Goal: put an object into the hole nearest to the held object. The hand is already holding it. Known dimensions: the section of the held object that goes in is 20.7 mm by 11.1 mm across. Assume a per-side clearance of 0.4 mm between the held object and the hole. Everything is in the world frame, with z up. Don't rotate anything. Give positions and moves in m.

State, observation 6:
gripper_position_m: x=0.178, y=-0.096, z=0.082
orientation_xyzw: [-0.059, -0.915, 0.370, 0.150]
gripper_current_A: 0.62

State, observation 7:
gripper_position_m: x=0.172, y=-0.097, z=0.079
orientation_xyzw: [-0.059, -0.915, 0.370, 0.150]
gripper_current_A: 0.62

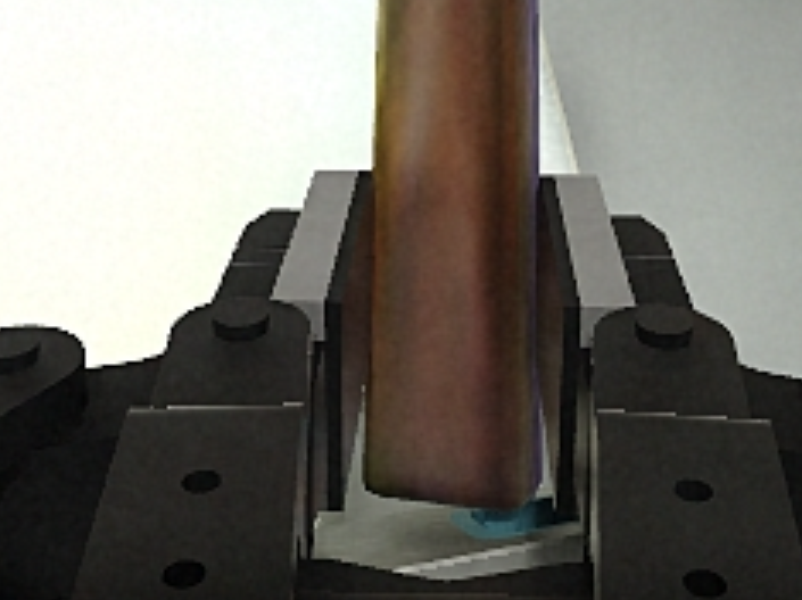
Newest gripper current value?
0.62 A
